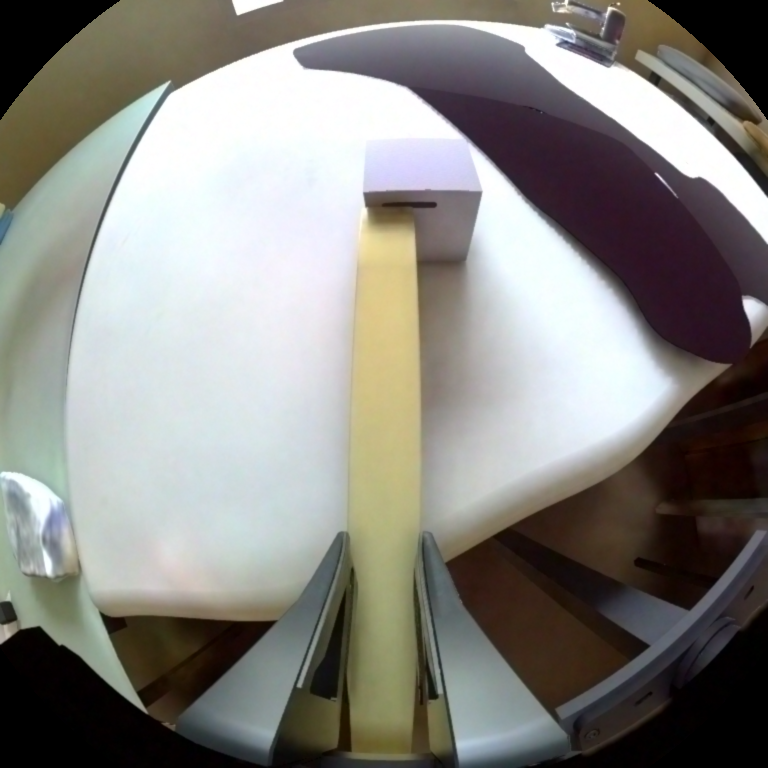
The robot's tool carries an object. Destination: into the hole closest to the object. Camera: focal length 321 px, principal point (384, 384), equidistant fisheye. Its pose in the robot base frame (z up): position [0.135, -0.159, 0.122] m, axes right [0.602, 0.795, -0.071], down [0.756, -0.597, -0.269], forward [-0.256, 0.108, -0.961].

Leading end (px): (387, 208)
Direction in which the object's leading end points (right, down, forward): [0.01, -0.96, 0.27]

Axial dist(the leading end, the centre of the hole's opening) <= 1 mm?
Yes
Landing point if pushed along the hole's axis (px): (387, 208)

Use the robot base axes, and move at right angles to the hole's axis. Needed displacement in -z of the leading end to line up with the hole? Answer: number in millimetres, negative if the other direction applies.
-1.5

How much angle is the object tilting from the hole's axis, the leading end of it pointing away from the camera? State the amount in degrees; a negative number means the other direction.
0

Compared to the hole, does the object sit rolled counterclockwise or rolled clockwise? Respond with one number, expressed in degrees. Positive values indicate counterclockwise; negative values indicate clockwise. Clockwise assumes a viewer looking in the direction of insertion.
-1

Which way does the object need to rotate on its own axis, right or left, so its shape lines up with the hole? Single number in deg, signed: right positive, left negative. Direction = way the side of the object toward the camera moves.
-1

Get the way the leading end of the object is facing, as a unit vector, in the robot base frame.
[-0.79, 0.61, 0.00]

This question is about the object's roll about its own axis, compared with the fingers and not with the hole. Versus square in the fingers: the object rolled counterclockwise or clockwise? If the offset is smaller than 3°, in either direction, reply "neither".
neither

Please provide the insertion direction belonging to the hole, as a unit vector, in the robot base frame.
[-0.80, 0.60, 0.00]

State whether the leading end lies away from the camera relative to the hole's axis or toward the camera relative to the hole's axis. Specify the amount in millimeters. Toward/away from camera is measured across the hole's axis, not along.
Away, 1.6 mm

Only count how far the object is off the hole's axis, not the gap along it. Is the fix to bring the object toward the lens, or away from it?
Toward the lens, 1.6 mm.
